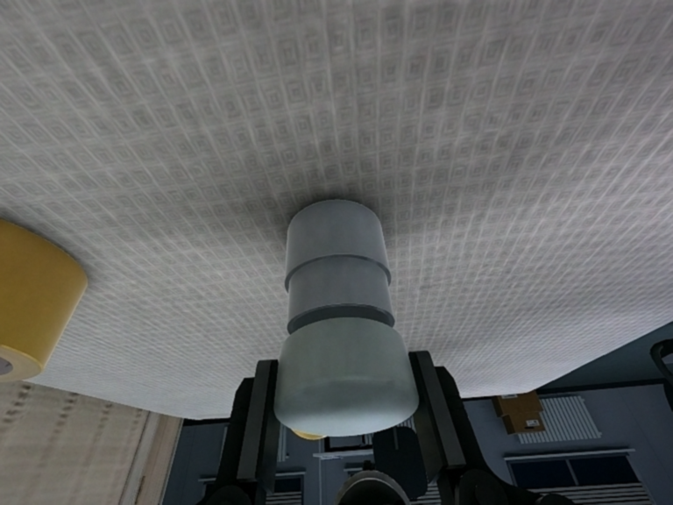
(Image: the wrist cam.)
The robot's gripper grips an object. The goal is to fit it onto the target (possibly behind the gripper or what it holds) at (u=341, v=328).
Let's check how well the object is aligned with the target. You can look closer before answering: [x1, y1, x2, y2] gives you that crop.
[250, 280, 450, 480]
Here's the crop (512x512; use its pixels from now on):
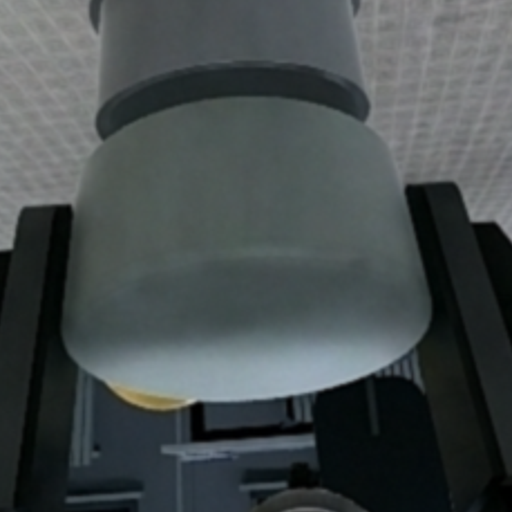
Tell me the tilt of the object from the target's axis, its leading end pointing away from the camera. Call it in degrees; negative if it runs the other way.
12
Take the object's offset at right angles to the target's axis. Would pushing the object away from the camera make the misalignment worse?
Yes
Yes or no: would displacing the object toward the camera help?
Yes
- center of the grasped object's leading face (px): (237, 192)
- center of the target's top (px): (233, 124)
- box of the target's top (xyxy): [95, 61, 370, 171]
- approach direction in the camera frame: [-0.06, -0.80, 0.60]
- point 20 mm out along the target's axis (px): (242, 253)
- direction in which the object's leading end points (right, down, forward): [-0.05, -0.66, 0.75]
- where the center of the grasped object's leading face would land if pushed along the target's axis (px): (233, 134)
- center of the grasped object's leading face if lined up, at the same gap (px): (237, 183)
